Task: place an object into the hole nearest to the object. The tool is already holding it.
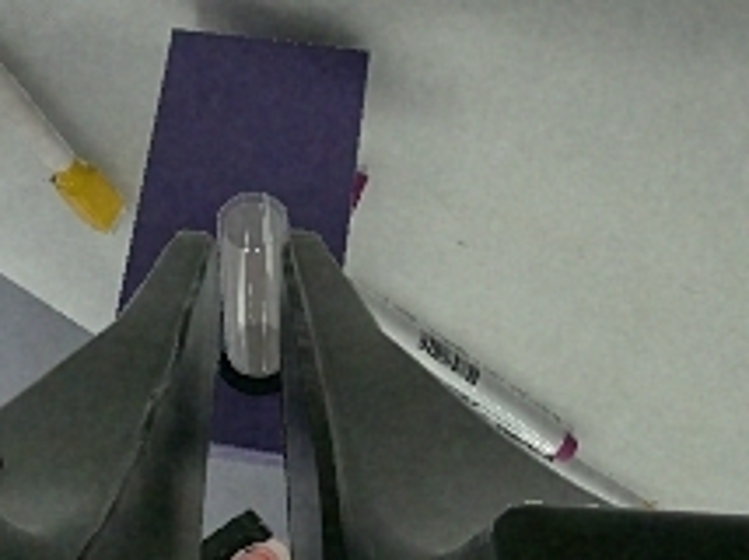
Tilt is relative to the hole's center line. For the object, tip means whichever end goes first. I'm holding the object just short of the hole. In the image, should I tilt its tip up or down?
Up
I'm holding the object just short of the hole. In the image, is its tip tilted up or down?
Down
